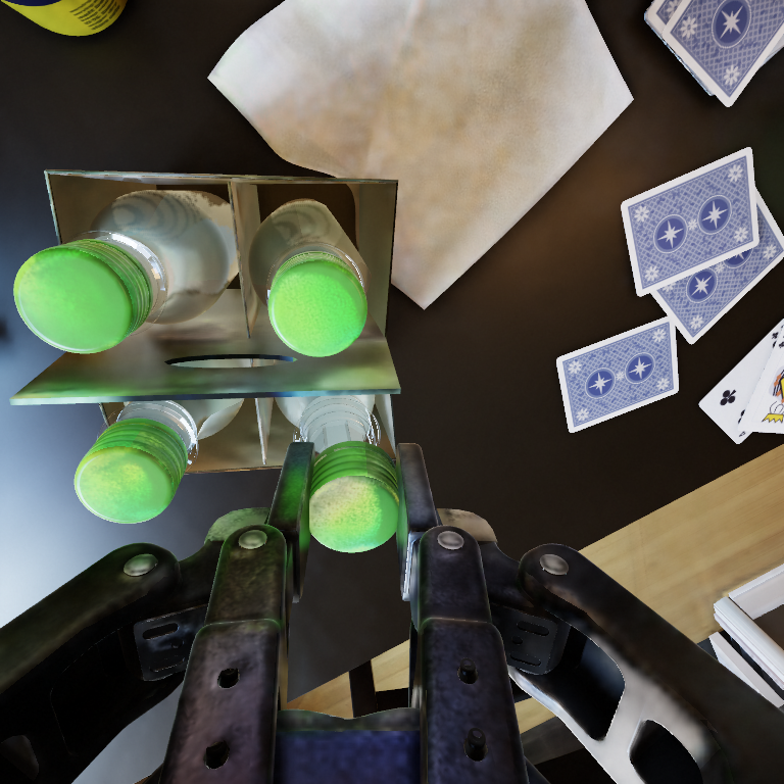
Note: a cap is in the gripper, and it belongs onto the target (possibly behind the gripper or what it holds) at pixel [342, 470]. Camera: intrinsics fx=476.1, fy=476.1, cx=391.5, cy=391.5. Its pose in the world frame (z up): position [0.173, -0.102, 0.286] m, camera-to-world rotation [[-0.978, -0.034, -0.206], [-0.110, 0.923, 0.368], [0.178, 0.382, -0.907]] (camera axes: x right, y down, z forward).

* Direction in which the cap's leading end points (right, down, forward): [-0.09, -0.41, 0.91]
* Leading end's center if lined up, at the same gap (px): [343, 479]
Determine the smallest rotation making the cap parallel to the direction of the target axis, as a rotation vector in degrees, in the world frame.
[2, -5, 0]
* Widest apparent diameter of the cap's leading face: 89 px
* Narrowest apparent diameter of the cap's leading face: 73 px
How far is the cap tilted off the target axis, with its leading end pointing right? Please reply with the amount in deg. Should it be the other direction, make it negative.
5
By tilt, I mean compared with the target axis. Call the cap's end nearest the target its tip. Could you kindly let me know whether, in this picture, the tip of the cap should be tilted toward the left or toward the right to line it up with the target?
The tip should be tilted toward the left.
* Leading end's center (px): [353, 478]
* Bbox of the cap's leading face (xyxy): [308, 439, 396, 513]
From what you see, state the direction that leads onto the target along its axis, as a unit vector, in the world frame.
[0.00, 0.00, -1.00]
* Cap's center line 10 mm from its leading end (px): [353, 499]
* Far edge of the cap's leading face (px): [359, 513]
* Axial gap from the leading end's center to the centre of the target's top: 5 mm
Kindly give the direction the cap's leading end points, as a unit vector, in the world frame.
[-0.09, -0.04, -1.00]
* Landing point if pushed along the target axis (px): [351, 469]
